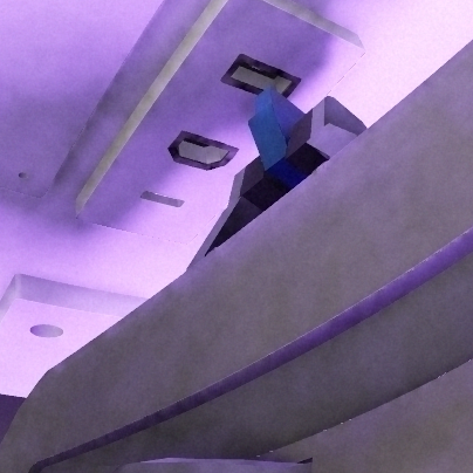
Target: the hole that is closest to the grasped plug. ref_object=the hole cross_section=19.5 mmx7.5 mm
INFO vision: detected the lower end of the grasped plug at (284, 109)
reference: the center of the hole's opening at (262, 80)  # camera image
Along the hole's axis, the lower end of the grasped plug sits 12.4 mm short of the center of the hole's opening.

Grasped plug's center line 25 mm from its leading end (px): (290, 166)
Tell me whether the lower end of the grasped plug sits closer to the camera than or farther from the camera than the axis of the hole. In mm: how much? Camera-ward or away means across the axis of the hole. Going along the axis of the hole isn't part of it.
Farther, 2.4 mm
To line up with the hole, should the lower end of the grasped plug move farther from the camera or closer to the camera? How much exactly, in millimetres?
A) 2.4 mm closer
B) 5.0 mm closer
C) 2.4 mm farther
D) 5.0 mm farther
A
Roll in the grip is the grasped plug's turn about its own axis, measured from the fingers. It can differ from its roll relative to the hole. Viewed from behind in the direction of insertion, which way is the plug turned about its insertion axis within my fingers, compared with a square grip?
Clockwise
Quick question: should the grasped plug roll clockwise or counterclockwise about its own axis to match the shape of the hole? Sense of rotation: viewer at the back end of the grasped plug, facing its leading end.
Counterclockwise
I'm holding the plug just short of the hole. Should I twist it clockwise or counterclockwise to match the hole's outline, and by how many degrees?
Counterclockwise, 11 degrees.
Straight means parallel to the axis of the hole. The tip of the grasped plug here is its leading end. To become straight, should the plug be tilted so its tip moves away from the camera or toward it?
It should be tilted so its tip moves toward the camera.
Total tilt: 13 degrees
